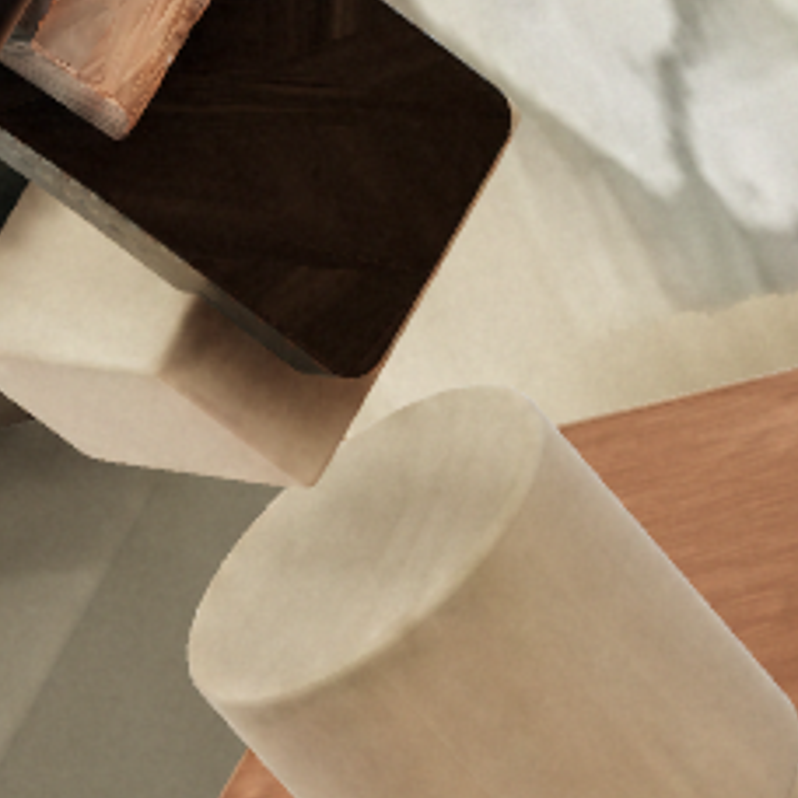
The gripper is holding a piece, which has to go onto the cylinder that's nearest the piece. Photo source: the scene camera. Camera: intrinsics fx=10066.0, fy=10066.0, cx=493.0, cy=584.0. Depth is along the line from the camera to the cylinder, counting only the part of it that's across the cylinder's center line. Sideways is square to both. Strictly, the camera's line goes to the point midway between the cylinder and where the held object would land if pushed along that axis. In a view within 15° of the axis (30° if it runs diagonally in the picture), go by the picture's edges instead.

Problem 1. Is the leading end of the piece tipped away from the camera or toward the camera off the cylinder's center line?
away
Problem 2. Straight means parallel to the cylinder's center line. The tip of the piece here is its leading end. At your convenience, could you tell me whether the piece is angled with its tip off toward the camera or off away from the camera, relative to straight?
Away
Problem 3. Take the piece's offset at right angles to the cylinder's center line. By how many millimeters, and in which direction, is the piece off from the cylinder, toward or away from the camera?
1 mm away from the camera
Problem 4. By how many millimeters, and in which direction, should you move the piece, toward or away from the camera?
1 mm toward the camera
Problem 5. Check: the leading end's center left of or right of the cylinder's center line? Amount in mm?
right, 8 mm
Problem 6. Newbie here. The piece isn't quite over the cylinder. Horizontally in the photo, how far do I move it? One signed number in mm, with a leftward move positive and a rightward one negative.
+8 mm
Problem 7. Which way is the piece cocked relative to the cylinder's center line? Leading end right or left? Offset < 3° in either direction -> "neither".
right
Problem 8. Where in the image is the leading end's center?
[308, 286]
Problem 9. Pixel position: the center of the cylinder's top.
[359, 537]
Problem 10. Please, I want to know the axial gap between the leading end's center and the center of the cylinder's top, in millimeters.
15 mm
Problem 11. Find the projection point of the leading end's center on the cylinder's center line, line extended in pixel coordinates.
[217, 375]
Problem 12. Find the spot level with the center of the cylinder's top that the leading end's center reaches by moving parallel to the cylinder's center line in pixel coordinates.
[449, 448]
